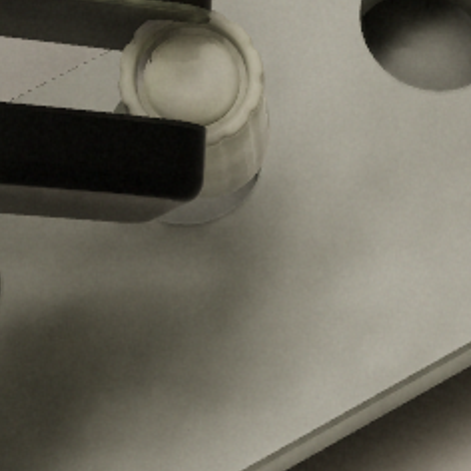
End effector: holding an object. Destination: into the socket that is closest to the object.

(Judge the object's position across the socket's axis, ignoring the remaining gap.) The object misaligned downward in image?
Yes
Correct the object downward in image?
No
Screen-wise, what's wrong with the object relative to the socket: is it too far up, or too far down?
It's too far down on the screen.
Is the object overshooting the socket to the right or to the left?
right
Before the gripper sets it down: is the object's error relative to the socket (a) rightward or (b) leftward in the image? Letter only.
a
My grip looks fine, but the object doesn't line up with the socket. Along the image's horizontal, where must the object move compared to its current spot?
To the left of it.
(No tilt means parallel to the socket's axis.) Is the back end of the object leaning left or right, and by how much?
Left, 3°
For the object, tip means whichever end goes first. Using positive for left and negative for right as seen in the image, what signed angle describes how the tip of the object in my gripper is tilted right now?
-3°
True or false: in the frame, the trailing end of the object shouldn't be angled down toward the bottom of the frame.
True
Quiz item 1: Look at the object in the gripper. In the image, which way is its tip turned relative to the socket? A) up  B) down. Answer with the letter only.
A
